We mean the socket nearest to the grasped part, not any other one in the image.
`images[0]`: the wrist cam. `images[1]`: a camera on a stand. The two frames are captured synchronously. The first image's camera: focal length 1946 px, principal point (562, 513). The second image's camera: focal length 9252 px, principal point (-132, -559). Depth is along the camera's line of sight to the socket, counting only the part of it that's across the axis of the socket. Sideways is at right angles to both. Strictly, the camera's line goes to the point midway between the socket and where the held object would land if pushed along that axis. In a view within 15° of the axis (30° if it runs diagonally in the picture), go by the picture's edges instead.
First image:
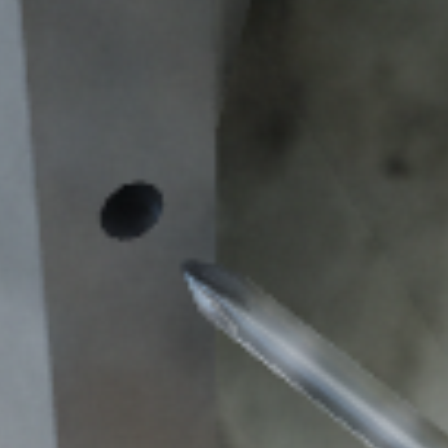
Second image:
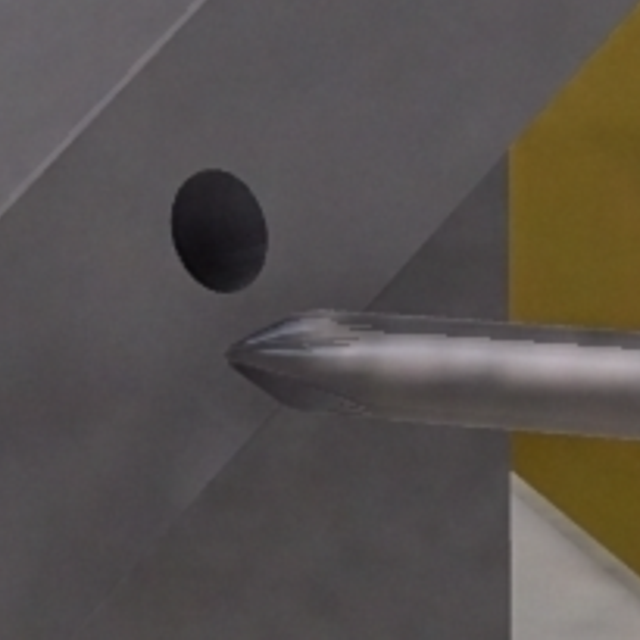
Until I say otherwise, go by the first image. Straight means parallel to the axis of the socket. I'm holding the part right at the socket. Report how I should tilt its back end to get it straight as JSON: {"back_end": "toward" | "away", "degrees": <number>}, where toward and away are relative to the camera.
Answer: {"back_end": "toward", "degrees": 8}

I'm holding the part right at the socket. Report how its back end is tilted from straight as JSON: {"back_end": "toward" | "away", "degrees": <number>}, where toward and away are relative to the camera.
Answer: {"back_end": "away", "degrees": 8}

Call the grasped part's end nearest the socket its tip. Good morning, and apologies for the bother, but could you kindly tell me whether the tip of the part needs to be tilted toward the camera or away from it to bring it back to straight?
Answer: Away

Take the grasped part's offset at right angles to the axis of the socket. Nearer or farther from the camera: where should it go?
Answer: nearer

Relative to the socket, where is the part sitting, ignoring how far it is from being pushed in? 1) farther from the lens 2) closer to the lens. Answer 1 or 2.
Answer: 1

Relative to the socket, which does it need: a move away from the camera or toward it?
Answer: toward

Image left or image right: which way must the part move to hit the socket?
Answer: Image left

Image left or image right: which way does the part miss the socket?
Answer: Image right

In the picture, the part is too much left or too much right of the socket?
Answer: Too much right

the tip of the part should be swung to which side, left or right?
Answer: right

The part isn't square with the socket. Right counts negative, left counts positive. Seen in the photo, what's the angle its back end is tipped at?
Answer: -11°
